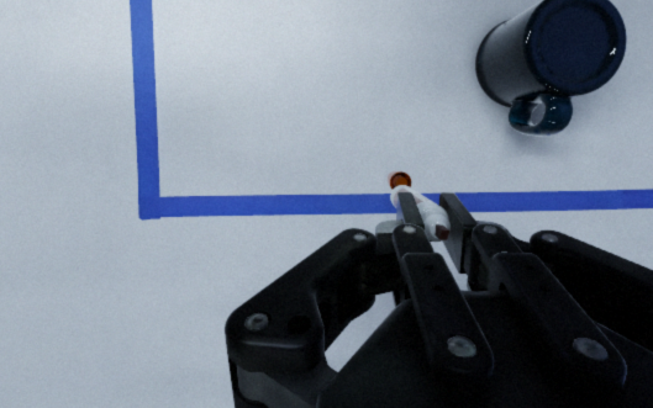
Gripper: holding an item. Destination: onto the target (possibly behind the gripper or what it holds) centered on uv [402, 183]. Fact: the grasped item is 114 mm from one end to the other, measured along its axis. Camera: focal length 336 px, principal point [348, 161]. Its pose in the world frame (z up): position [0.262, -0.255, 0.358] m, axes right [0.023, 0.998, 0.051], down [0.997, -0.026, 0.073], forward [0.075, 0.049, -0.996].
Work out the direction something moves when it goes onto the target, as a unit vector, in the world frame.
[0.00, 0.00, -1.00]
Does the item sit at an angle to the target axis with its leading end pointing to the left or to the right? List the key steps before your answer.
Leading end at [402, 197]
50 mm back along its center line: [415, 208]
If it were straight, that would be at [421, 212]
The difference has a component of 5.9 px to the left
At about 1.73 px/mm, that's 5.9 / 1.73 = 3.4 mm
Its rear end leans asin(3.4 / 50) = 4° that way, so its leading end points to the right
Answer: right
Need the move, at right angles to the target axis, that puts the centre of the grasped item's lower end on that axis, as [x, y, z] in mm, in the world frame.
[-5.4, 6.1, 0.0]
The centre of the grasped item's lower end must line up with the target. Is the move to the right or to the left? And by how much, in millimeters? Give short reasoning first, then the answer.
Leading end at [402, 197], target at [402, 183]
Gap along the axis ≈ 29.5 mm
Pushed straight on, it lands at [394, 190]
Its miss has a component of 7.3 px to the left
Scale that way ≈ 1.23 px/mm
Offset = 7.3 / 1.23 = 5.9 mm
Answer: right, 5.9 mm
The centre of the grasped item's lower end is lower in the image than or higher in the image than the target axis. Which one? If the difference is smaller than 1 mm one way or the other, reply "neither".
lower
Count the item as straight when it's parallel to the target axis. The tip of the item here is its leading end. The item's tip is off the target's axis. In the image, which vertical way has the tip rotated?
Down
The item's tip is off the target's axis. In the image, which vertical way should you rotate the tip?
Up
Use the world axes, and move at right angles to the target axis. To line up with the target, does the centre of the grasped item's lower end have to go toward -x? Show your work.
Move to the right ≈ 6.0 mm, along [0.02, 1.00, 0.00]
Move toward the bottom of the picture ≈ -5.5 mm, along [1.00, -0.02, 0.00]
x: 6.0 × 0.02 + -5.5 × 1.0 = -5.4 mm
Answer: yes
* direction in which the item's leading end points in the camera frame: [0.02, -0.03, 1.00]
